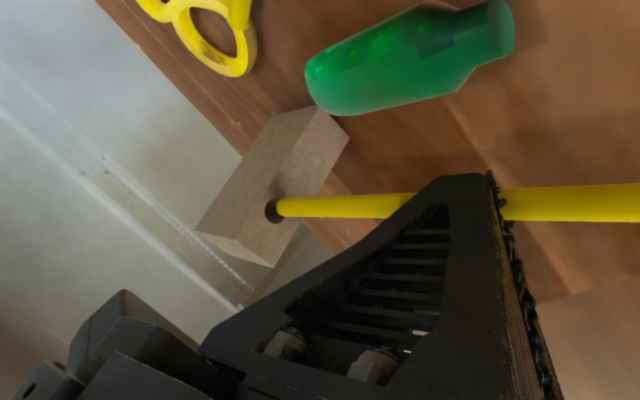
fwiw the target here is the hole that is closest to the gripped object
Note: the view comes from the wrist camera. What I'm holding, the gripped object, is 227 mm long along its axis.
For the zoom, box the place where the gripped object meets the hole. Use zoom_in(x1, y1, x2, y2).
zoom_in(220, 170, 320, 270)
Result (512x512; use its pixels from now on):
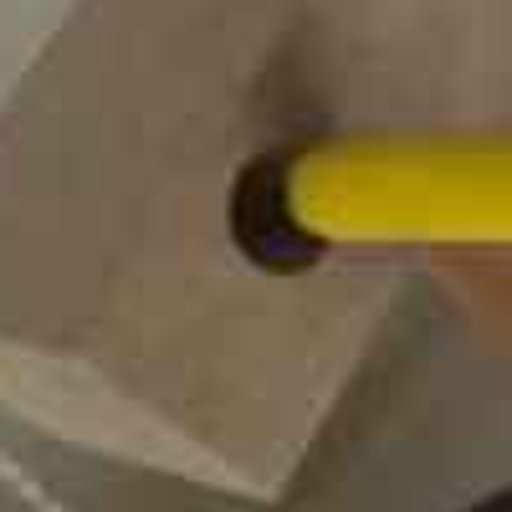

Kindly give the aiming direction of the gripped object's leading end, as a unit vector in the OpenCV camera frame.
[-0.66, 0.01, 0.75]

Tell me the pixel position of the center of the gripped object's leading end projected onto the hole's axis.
(293, 211)

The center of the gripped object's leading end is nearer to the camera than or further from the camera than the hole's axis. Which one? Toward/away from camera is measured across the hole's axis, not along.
further

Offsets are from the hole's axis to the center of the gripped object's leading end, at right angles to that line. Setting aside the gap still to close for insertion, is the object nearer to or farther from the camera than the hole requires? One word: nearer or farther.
farther

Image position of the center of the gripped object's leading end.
(314, 190)

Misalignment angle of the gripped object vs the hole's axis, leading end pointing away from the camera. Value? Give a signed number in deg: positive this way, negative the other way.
-2.6

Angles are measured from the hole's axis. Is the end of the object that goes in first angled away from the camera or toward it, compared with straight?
toward

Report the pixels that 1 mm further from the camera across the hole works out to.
10.0

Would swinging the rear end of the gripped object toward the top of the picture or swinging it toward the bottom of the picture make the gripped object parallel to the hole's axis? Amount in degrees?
2.8 degrees down

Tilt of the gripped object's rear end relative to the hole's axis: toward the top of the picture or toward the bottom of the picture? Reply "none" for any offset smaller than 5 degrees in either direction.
none

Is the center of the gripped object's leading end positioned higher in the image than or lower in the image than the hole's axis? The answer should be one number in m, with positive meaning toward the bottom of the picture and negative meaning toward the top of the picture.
-0.002

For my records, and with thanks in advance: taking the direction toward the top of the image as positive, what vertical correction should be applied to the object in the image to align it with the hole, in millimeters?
-2 mm

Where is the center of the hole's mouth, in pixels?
(284, 210)

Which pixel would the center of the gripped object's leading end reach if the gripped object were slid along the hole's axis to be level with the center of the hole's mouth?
(305, 190)

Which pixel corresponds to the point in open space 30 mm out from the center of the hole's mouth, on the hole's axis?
(504, 232)
